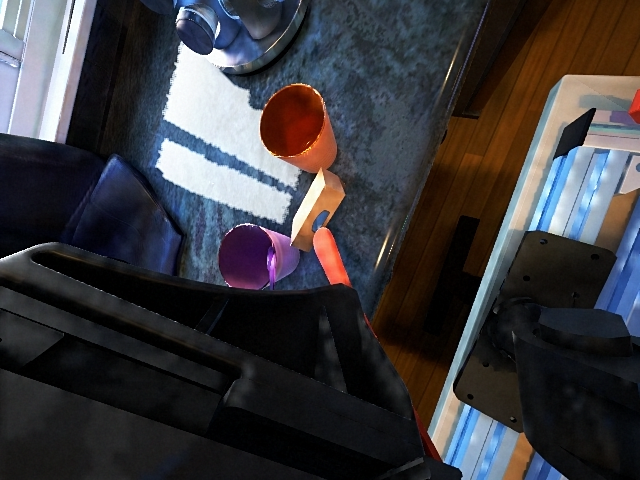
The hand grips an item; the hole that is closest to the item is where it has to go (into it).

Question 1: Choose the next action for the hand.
Tilt the item's tail end 11° left and 2° closer to the camera, pivoting on its leading end. Move the item 2 mm right and 1 mm closer to the camera. Then slide it straight in.
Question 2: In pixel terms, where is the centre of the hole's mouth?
(319, 221)
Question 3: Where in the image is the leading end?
(318, 233)
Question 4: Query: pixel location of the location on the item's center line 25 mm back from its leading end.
(325, 249)
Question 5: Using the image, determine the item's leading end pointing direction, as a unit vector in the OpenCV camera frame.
[-0.24, -0.56, 0.79]
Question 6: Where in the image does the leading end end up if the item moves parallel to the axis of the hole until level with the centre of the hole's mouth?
(317, 222)
